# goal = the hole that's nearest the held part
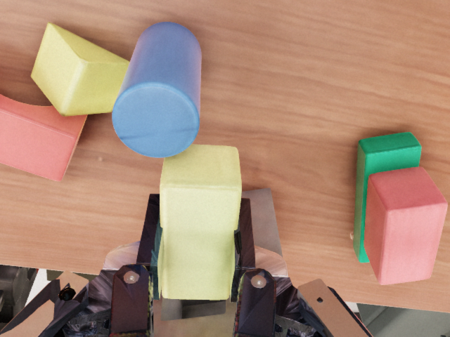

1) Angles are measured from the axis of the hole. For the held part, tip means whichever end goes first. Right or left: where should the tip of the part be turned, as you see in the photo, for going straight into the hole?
right
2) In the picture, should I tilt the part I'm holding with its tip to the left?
No
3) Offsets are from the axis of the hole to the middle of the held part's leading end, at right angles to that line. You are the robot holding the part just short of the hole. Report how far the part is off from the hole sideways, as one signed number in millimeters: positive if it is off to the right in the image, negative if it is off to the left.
+3 mm
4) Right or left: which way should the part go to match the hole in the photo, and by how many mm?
Left, 3 mm
